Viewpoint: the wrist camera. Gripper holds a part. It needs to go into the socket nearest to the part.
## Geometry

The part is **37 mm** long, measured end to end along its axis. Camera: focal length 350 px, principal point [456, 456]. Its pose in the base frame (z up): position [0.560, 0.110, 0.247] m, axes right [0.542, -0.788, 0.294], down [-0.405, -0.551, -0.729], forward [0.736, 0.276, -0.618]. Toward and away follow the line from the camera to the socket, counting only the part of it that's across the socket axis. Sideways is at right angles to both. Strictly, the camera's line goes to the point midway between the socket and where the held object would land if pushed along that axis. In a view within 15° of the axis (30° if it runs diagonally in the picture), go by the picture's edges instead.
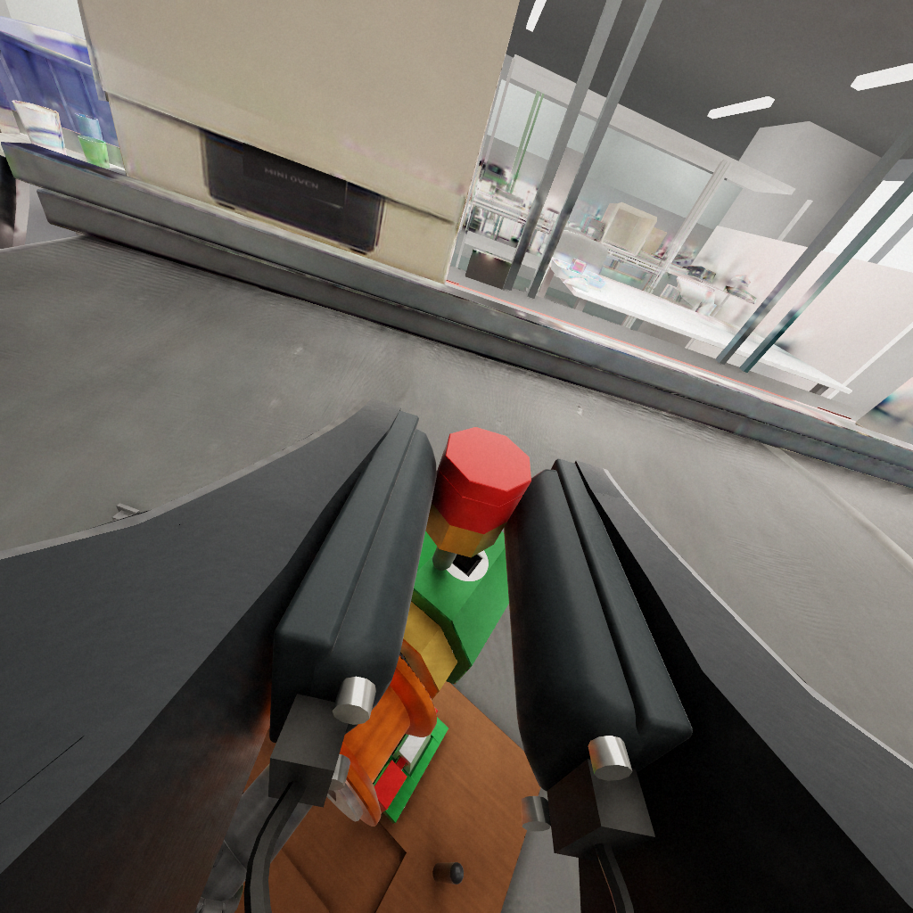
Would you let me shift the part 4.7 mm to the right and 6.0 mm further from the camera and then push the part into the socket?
Yes. It's already straight, so go ahead.
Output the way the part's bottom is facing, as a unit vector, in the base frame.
[0.02, -0.01, -1.00]
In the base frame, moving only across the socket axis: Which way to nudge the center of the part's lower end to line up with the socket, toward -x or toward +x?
+x
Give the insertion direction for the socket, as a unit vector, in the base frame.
[0.00, 0.00, -1.00]
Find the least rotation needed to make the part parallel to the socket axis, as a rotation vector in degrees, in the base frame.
[1, 1, 0]
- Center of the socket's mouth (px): [465, 558]
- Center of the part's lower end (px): [440, 564]
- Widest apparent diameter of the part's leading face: 19 px
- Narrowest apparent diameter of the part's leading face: 16 px
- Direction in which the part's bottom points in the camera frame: [-0.27, 0.73, 0.63]
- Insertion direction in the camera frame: [-0.29, 0.73, 0.62]
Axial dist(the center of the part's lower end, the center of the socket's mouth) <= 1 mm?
Yes
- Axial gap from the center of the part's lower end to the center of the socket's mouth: 0.6 mm
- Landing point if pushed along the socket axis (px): [439, 566]
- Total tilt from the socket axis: 1°
